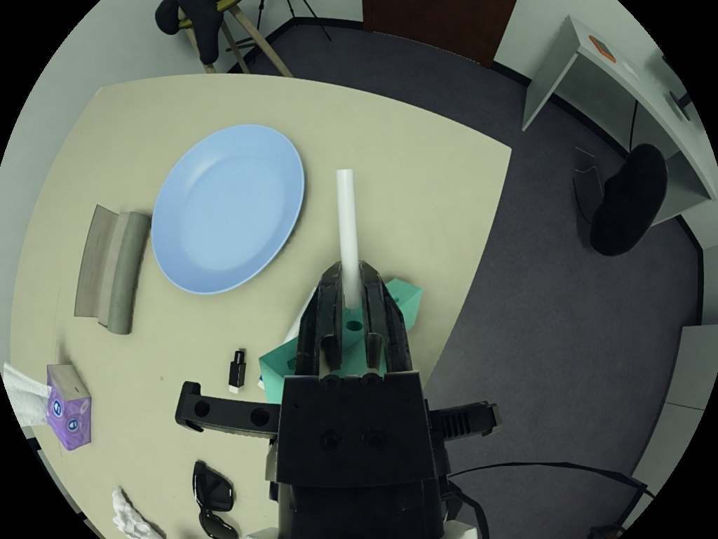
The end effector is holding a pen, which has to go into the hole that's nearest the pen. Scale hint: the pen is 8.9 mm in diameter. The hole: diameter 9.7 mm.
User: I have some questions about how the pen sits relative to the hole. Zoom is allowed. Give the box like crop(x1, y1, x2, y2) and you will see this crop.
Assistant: crop(290, 250, 390, 350)
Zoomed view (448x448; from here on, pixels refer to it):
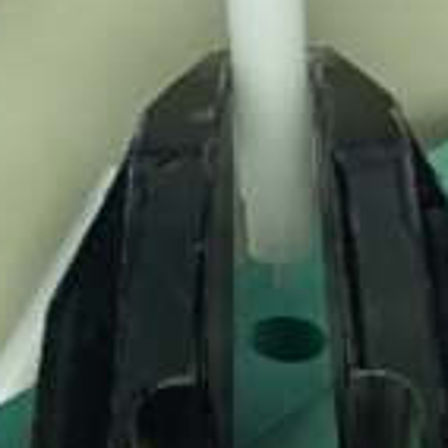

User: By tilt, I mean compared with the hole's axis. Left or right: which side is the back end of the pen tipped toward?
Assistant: Left

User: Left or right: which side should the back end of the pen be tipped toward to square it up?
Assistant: Right

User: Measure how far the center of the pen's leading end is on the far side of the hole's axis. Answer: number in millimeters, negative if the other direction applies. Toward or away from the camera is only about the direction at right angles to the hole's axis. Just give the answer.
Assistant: 9.2

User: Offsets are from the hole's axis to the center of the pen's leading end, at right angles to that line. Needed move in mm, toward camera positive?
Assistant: 9.2 mm
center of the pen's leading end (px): (284,286)
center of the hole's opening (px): (287,338)
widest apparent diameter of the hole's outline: 81 px
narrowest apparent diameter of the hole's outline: 46 px
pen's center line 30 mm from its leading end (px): (269,66)
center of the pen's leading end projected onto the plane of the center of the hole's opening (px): (283,297)
